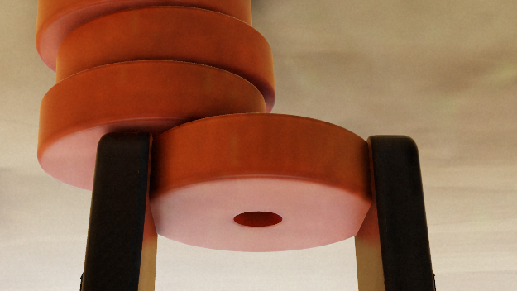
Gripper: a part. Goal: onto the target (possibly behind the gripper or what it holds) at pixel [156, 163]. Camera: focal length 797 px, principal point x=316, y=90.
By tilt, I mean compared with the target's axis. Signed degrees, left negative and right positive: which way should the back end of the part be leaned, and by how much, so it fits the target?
+4°
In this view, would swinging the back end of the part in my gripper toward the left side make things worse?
Yes
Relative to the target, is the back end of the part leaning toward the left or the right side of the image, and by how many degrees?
Toward the left side, 4 degrees
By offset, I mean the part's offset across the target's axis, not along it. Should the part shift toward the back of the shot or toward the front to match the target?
Toward the back
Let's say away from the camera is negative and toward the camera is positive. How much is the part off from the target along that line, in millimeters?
+5 mm
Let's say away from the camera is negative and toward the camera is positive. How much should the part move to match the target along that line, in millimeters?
-5 mm
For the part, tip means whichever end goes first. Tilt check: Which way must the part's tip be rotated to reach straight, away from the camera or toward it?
The tip must be rotated 2° toward the camera.
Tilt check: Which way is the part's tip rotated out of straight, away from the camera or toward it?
The tip is rotated 2° away from the camera.
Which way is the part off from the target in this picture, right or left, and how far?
Right, 17 mm
